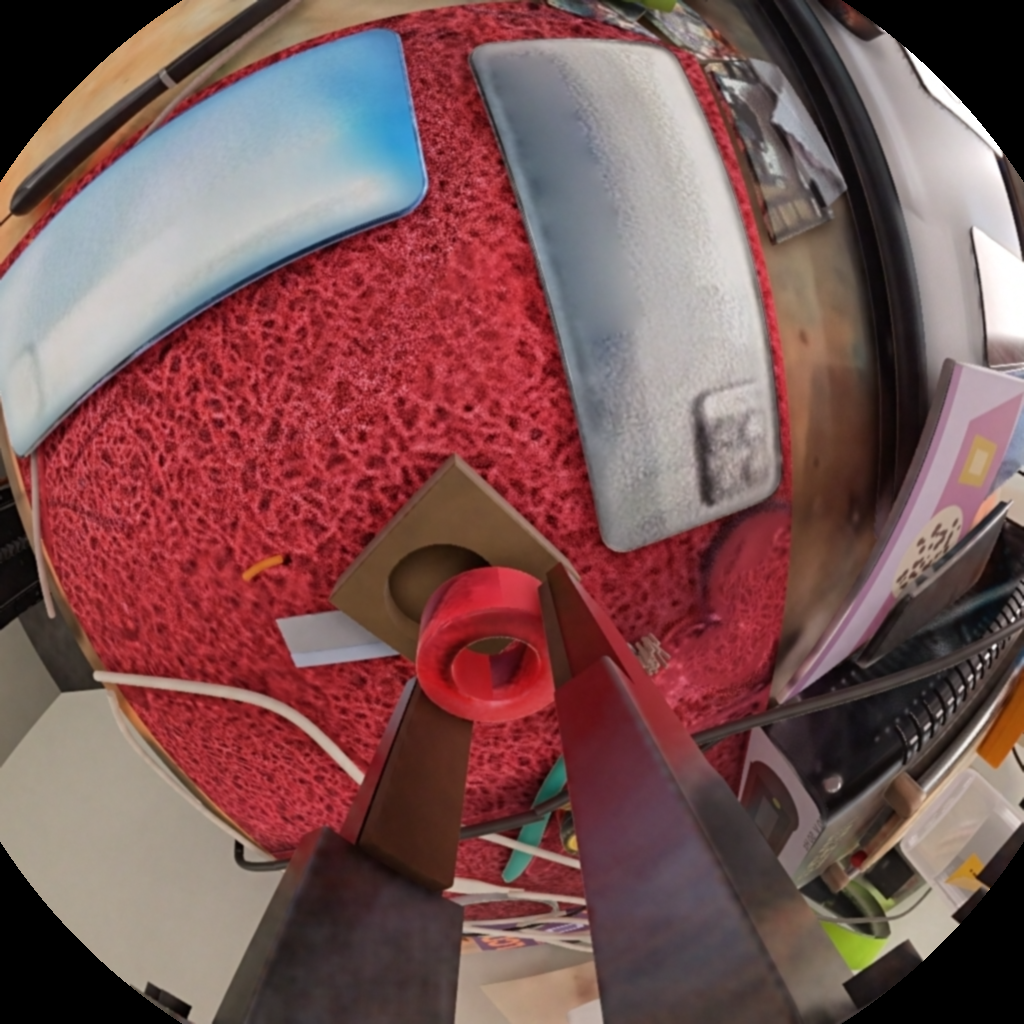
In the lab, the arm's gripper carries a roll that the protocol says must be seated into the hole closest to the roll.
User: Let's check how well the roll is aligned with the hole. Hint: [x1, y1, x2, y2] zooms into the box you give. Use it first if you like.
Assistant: [300, 450, 630, 780]
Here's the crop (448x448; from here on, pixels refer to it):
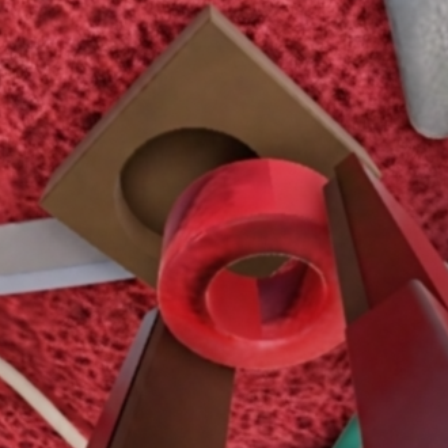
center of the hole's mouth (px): [194, 202]
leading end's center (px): [259, 239]
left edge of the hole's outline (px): [115, 208]
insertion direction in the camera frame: [-0.15, -0.30, 0.94]
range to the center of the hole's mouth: 11.2 cm
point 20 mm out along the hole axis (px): [195, 260]
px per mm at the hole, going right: 5.1
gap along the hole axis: 20 mm
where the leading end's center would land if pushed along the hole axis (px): [248, 183]
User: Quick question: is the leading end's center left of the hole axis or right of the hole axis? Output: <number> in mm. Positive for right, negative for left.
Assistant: +11
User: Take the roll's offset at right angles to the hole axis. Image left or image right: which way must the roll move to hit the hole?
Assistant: Image left
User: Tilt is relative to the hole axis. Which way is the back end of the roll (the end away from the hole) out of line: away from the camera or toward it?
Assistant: Away from the camera
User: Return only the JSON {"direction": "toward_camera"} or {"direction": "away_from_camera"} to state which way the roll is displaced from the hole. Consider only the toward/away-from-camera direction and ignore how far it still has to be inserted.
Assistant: {"direction": "toward_camera"}
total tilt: 5°
